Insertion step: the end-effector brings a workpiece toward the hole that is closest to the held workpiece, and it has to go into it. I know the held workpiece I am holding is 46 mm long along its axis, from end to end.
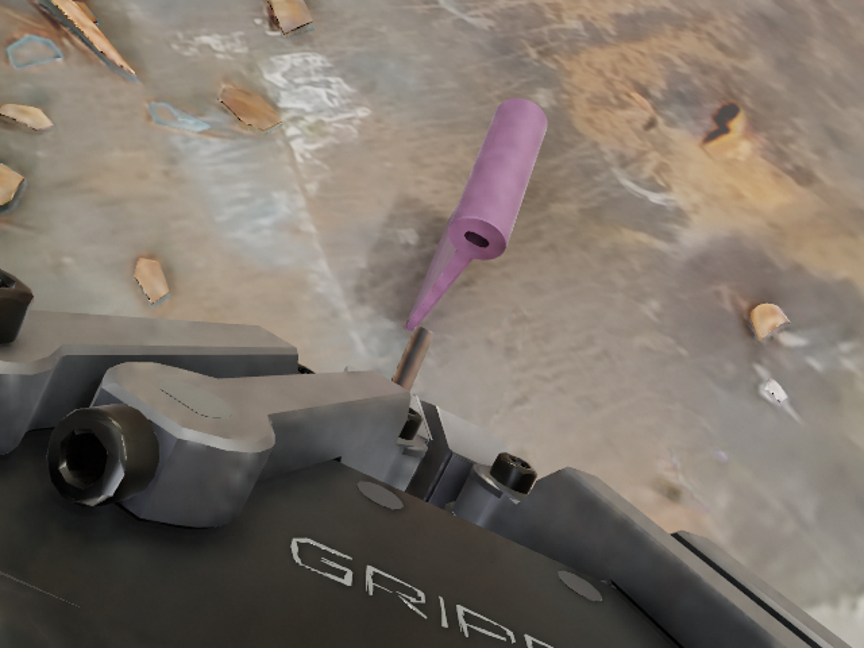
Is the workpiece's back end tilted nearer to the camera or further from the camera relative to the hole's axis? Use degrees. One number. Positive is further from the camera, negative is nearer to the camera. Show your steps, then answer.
Leading end at (424, 329)
10 mm back along its center line: (407, 371)
If it were straight, that would be at (410, 367)
The difference has a component of 4.9 px further from the camera
At about 2.36 px/mm, that's 4.9 / 2.36 = 2.1 mm
Its back end leans asin(2.1 / 10) = 12° that way, so its leading end points nearer to the camera
Final answer: 12
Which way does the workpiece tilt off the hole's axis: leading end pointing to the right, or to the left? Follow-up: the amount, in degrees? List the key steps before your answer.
Leading end at (424, 329)
10 mm back along its center line: (407, 371)
If it were straight, that would be at (410, 367)
The difference has a component of 1.2 px to the left
At about 4.8 px/mm, that's 1.2 / 4.8 = 0.2 mm
Its back end leans asin(0.2 / 10) = 1° that way, so its leading end points to the right
Final answer: 1° right
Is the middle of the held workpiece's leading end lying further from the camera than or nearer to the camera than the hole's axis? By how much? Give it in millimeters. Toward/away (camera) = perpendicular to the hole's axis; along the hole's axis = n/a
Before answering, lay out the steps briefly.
Leading end at (424, 329), hole at (476, 239)
Gap along the axis ≈ 30.0 mm
Pushed straight in, it lands at (463, 229)
Its miss has a component of 5.2 px nearer to the camera
Scale that way ≈ 2.75 px/mm
Offset = 5.2 / 2.75 = 1.9 mm
Final answer: 1.9 mm nearer
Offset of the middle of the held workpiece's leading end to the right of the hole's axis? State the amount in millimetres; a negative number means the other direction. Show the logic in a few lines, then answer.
Leading end at (424, 329), hole at (476, 239)
Gap along the axis ≈ 30.0 mm
Pushed straight in, it lands at (463, 229)
Its miss has a component of 15.9 px to the left
Scale that way ≈ 4.23 px/mm
Offset = 15.9 / 4.23 = 3.8 mm
Final answer: -3.8
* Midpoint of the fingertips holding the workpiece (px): (394, 395)
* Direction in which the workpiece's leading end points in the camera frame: [0.36, -0.86, 0.36]
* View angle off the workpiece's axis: 70°
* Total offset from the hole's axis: 4.2 mm
